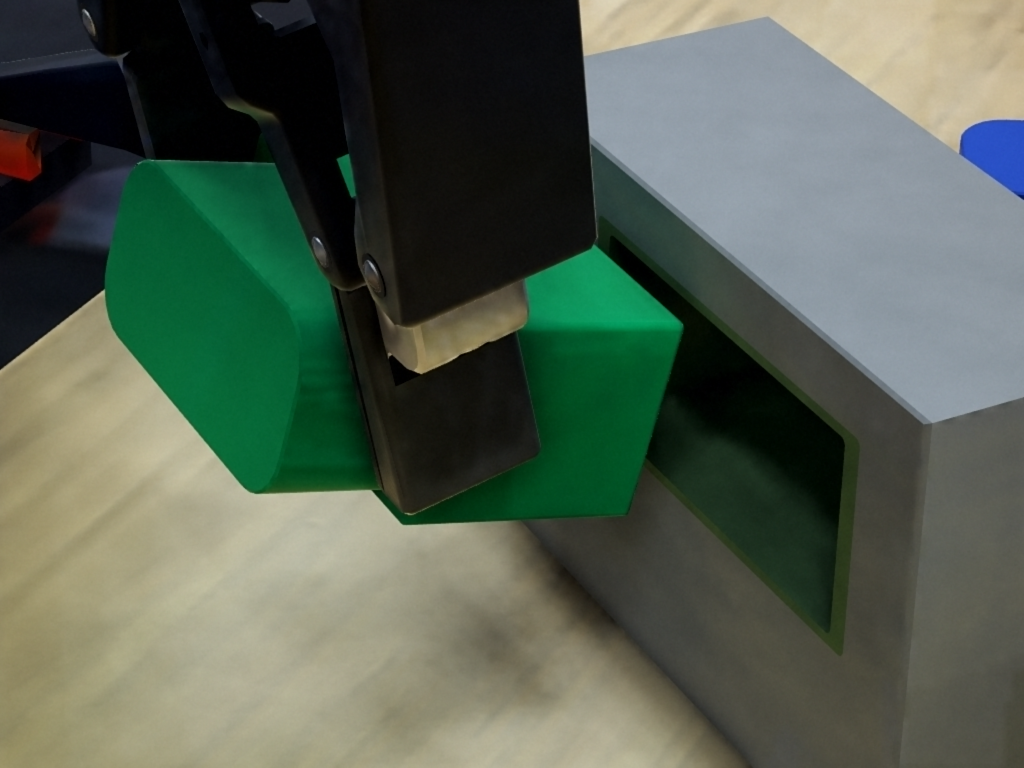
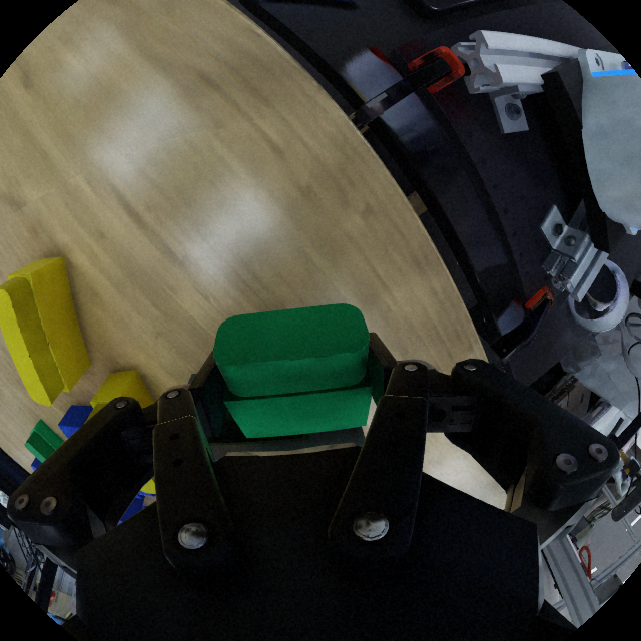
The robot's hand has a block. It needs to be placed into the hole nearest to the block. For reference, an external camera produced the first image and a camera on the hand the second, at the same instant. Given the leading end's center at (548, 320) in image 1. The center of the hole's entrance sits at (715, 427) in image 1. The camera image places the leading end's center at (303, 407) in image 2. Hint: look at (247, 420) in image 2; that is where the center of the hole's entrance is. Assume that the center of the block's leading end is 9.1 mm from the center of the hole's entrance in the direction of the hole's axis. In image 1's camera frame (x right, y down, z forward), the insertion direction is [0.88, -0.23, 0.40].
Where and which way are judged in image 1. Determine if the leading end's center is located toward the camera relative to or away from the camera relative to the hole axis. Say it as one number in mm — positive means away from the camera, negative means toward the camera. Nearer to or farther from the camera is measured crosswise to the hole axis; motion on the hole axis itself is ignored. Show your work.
Image 1: leading end at (548, 320), hole at (715, 427)
Image 2: leading end at (303, 407), hole at (247, 420)
Let g be the gap along the axis, d the offset away from image 1's camera, and s the offset downward in image 1
s ≈ -21.3 mm
In image 1 it looks 19.8 mm out along the axis: 0.89 g + 0.46 d + 0.01 s = 19.8
In image 2 it looks 31.1 mm across the axis (right is positive): 0.96 d - 0.28 s = 31.1
Solving: g = 9.0 mm, d = 26.2 mm
Answer: 26.2
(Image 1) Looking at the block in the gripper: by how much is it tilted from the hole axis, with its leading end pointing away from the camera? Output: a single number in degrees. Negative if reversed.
9
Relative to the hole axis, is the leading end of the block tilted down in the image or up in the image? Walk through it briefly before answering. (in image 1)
Leading end at (548, 320)
50 mm back along its center line: (250, 321)
If it were straight, that would be at (239, 398)
The difference has a component of 70.2 px up in the image
At about 7.06 px/mm, that's 70.2 / 7.06 = 9.9 mm
Its rear end leans asin(9.9 / 50) = 11° that way, so its leading end points down in the image
Answer: Down
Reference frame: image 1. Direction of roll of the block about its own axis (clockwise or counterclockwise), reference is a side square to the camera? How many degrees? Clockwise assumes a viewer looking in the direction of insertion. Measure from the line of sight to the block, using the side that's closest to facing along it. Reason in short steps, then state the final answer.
Across its leading end, its midline runs from (522, 412) to (574, 225)
Square to the camera, that would run from (548, 425) to (547, 215)
So it's rolled about 28° clockwise
Answer: Clockwise, 28°
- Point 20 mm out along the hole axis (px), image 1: (593, 461)
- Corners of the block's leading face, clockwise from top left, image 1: (473, 135), (686, 325), (627, 518), (426, 316)
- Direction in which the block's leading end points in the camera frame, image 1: [0.84, -0.01, 0.54]
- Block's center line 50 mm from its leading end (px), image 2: (291, 346)
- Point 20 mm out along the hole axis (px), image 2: (238, 395)
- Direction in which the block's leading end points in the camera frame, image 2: [0.05, 0.74, 0.67]
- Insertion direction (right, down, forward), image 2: [0.06, 0.88, 0.46]
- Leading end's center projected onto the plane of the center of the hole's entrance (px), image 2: (305, 418)
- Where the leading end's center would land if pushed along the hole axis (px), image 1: (601, 306)
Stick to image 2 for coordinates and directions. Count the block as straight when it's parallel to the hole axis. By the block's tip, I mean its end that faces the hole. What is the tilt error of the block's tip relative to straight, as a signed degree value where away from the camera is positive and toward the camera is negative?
+14°
